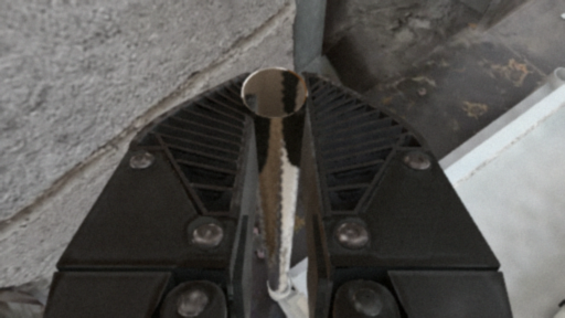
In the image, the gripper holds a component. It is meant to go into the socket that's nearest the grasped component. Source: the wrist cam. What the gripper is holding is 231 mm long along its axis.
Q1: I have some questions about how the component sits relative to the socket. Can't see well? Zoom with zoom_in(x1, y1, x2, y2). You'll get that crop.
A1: zoom_in(210, 198, 330, 318)
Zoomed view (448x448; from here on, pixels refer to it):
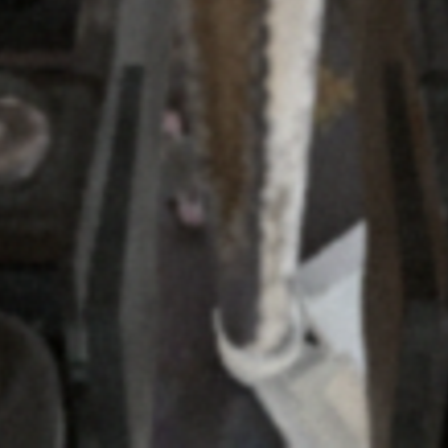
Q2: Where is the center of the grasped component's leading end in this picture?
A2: [254, 315]
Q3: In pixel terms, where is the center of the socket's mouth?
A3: [262, 315]
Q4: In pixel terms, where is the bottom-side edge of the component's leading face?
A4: [254, 354]
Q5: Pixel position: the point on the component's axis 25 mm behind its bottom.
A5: [254, 291]
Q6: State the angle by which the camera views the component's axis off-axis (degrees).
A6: 10°
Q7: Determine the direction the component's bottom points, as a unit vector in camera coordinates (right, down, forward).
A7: [-0.01, 0.49, 0.87]
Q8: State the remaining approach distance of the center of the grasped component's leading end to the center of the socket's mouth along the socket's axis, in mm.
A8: Unclear from nearly end-on: roughly 0 to 15 mm. A look from the side would settle it.
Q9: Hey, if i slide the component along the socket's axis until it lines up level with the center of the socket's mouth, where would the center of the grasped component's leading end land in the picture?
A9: [254, 317]
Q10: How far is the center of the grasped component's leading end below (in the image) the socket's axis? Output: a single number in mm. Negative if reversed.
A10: 0
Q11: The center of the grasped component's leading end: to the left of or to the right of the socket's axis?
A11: left
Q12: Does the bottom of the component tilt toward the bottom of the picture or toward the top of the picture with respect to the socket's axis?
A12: down
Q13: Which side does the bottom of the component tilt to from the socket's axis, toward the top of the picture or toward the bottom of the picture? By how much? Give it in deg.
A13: down, 3°
